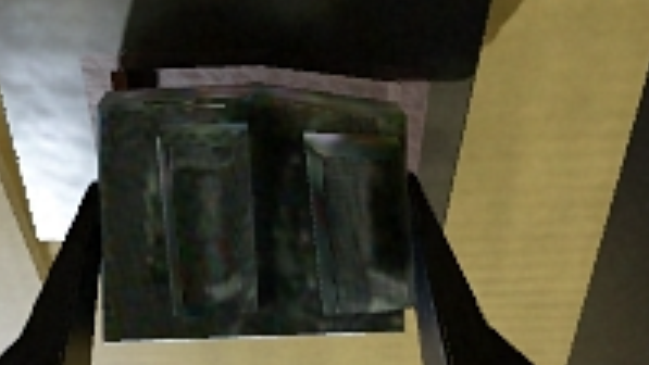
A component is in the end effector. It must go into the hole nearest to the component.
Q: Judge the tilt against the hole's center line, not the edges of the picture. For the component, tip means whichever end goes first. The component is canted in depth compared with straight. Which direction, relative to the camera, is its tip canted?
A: Away from the camera
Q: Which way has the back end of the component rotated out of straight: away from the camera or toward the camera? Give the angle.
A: Toward the camera, 31.0°
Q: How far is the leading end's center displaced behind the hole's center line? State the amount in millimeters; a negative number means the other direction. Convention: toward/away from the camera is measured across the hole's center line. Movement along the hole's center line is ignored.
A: 0
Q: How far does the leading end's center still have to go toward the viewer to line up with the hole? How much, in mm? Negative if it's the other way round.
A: 0
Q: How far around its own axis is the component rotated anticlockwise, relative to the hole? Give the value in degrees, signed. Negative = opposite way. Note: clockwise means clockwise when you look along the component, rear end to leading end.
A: +1.1
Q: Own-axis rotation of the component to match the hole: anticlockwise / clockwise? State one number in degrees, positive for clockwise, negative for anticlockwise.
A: +1.1
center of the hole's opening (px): [255, 145]
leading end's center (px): [253, 196]
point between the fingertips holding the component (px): [252, 174]
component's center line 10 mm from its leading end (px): [253, 219]
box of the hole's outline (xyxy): [109, 66, 400, 213]
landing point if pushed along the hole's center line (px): [254, 144]
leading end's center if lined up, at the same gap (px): [254, 197]
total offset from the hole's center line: 0 mm
